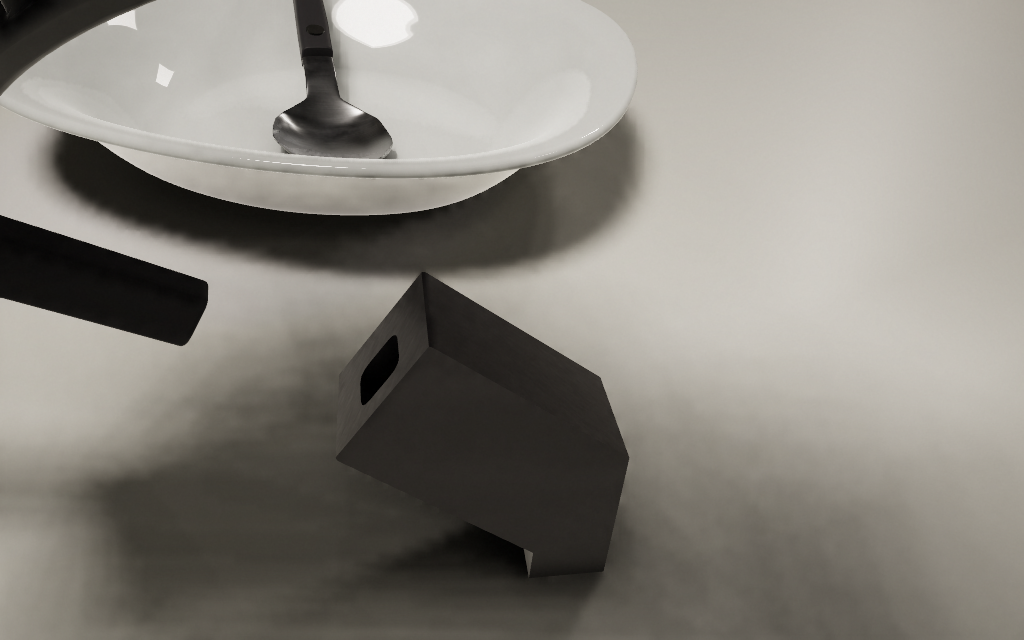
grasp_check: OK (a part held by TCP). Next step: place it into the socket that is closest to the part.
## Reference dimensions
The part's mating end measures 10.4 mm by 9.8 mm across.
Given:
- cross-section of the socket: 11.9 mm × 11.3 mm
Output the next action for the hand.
Tilt the part's back end 11° toward the top of the picture, pivoting on its leading end. Roll it 4° clockwise, as seen from its back end. Move the part 6 mm toward the top of the picture and 1 mm to the far side. Then guide it straight in.

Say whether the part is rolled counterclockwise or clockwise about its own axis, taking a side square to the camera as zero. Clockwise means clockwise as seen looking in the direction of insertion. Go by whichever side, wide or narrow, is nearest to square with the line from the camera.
clockwise
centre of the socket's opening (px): (379, 369)
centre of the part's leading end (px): (199, 316)
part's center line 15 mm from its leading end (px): (101, 286)
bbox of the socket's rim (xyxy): [360, 335, 399, 405]
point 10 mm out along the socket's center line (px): (330, 343)
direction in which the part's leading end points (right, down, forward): [0.85, 0.30, 0.43]
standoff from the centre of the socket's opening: 31 mm
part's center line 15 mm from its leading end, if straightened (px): (108, 269)
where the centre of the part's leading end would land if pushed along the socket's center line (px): (364, 400)
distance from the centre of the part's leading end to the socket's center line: 6 mm
